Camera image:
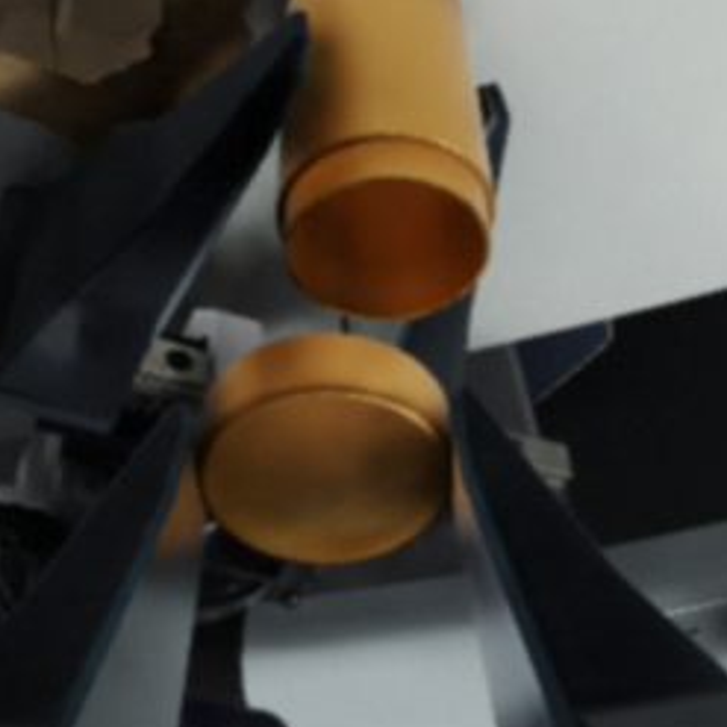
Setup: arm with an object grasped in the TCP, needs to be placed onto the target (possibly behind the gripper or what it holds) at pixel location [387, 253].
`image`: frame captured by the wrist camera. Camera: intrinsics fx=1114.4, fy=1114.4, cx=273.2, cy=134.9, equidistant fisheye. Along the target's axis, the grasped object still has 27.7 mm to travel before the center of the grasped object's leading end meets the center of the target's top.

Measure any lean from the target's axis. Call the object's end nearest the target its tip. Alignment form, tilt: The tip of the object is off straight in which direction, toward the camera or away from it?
The tip is off straight by 12° away from the camera.
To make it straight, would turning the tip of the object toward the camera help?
Yes
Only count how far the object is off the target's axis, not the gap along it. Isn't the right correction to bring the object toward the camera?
Yes
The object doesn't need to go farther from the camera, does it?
No, it doesn't.
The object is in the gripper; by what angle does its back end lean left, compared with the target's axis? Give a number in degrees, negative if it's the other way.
-1
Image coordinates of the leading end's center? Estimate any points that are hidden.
(325, 429)
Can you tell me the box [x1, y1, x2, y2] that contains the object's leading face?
[200, 331, 450, 514]
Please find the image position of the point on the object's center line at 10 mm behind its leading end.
(325, 483)
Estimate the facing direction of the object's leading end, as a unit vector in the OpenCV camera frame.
[0.04, -0.47, 0.88]
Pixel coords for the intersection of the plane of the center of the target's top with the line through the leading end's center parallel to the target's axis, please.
(326, 277)
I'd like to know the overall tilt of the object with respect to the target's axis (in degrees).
12
